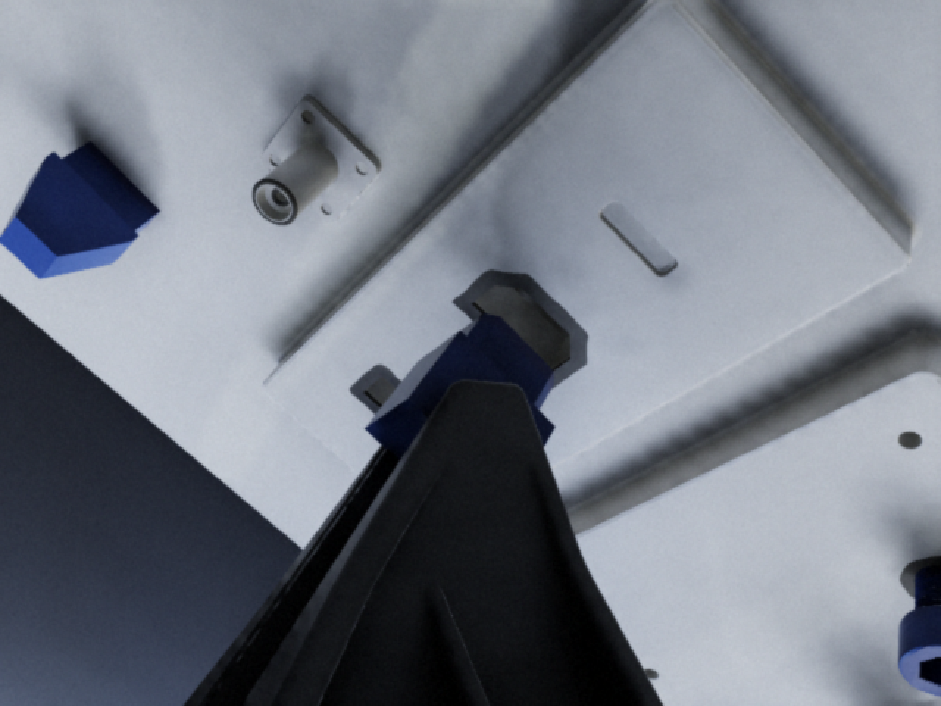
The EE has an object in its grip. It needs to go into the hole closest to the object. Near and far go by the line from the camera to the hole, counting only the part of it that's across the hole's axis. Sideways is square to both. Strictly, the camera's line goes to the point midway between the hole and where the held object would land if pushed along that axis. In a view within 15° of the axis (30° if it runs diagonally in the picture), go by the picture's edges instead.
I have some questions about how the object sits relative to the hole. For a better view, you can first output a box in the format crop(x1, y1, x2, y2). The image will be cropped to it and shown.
crop(430, 200, 620, 390)
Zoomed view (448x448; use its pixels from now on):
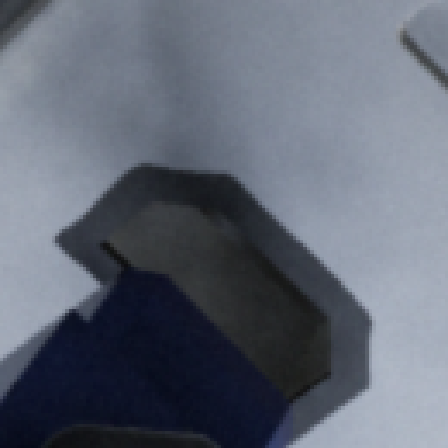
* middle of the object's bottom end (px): (194, 363)
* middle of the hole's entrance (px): (227, 298)
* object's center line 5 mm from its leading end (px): (164, 407)
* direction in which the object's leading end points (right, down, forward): [0.43, -0.59, 0.68]
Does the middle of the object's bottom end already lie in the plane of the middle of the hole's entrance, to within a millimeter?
no
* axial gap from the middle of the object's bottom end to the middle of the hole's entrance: 10 mm
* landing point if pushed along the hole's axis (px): (237, 285)
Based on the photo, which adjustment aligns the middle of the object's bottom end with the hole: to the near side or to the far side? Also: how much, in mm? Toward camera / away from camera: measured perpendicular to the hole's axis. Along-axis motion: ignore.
2 mm to the far side
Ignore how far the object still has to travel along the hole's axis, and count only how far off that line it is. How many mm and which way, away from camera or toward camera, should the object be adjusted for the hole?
2 mm away from the camera.
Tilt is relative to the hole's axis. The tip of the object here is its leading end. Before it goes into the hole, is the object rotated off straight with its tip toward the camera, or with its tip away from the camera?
It's rotated with its tip toward the camera.
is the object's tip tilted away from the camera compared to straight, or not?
no
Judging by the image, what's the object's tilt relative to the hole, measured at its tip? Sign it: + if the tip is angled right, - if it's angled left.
4°
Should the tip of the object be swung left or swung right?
It should be swung left.
